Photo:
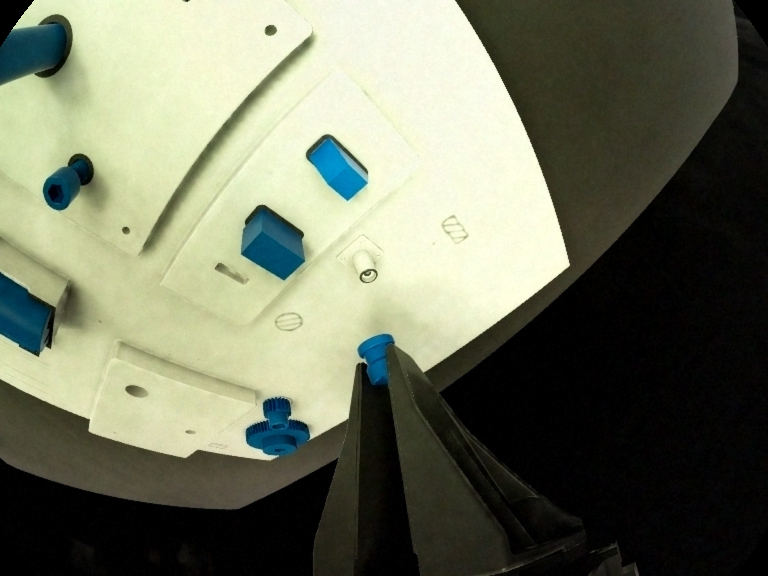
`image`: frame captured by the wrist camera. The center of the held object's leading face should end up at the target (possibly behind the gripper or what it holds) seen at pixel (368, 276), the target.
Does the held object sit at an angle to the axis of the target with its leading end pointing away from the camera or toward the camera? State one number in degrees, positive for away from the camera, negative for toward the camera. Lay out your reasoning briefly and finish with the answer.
If it were straight, the held object would be seen about 57° from end-on
It's seen about 71° from end-on
Its back end leans 71 - 57 = 14° away from the camera, so its leading end points toward the camera
=> -14
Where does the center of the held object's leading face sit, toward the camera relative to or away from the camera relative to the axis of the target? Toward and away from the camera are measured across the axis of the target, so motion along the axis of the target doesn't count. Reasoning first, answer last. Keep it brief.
Leading end at (374, 342), target at (368, 276)
Gap along the axis ≈ 32.6 mm
Pushed straight on, it lands at (354, 284)
Its miss has a component of 2.8 px away from the camera
Scale that way ≈ 1.58 px/mm
Offset = 2.8 / 1.58 = 1.8 mm
=> Away
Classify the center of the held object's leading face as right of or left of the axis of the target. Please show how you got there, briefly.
Leading end at (374, 342), target at (368, 276)
Gap along the axis ≈ 32.6 mm
Pushed straight on, it lands at (354, 284)
Its miss has a component of 16.3 px left
Scale that way ≈ 2.24 px/mm
Offset = 16.3 / 2.24 = 7.3 mm
=> Left
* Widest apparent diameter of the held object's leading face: 38 px
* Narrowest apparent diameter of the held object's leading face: 12 px
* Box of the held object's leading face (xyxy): [356, 333, 392, 351]
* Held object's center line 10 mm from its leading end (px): (384, 366)
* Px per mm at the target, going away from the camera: 1.6
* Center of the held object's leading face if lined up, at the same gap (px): (391, 333)
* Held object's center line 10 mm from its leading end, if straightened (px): (382, 364)
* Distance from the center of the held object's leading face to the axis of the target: 7.5 mm
